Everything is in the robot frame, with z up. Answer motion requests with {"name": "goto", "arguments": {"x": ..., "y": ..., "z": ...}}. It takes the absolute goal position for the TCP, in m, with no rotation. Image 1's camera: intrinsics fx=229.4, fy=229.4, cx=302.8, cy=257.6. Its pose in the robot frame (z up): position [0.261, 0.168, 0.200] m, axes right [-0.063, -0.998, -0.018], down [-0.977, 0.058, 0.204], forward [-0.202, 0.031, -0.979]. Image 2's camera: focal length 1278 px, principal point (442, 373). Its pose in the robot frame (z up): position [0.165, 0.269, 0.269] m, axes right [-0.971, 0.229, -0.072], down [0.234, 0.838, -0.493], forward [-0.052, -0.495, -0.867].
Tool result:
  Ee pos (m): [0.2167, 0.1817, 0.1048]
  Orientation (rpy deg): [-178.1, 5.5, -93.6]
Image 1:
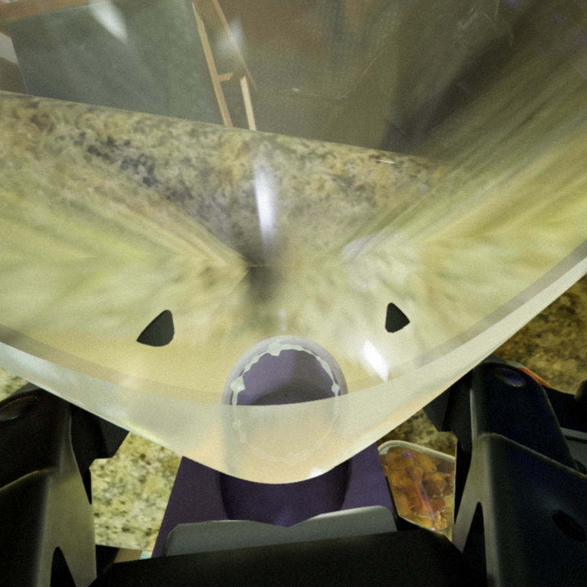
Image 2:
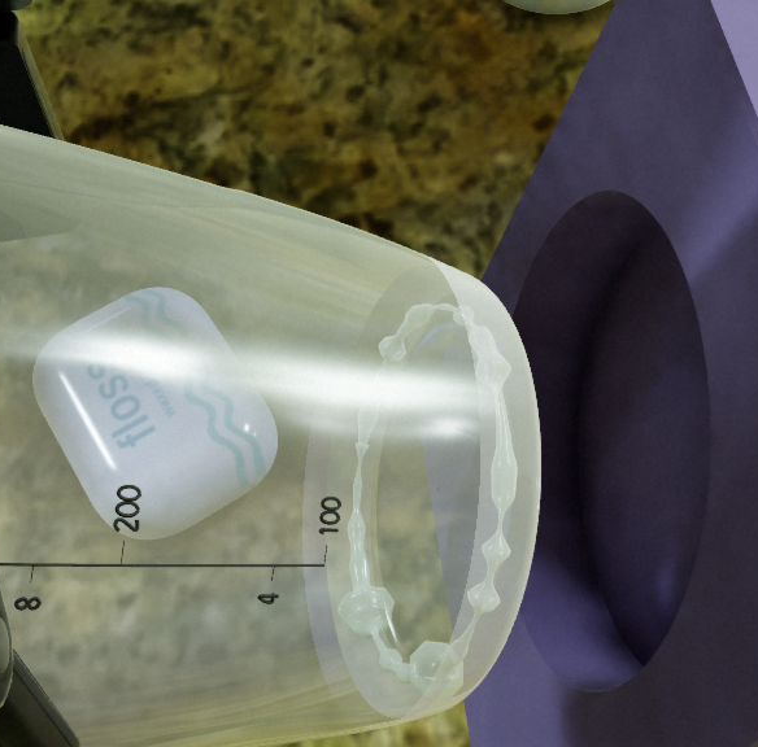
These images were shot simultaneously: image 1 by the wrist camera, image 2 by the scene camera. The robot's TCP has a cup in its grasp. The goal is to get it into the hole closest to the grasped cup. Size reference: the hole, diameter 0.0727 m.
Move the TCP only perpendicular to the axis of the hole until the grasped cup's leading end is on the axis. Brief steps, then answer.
Now at [0.2167, 0.1817, 0.1048]
Move by [-0.0061, -0.0003, 0.0153]
x: 0.2167 - 0.0061 = 0.2106
y: 0.1817 - 0.0003 = 0.1814
z: 0.1048 + 0.0153 = 0.1201
So: {"name": "goto", "arguments": {"x": 0.2106, "y": 0.1814, "z": 0.1201}}
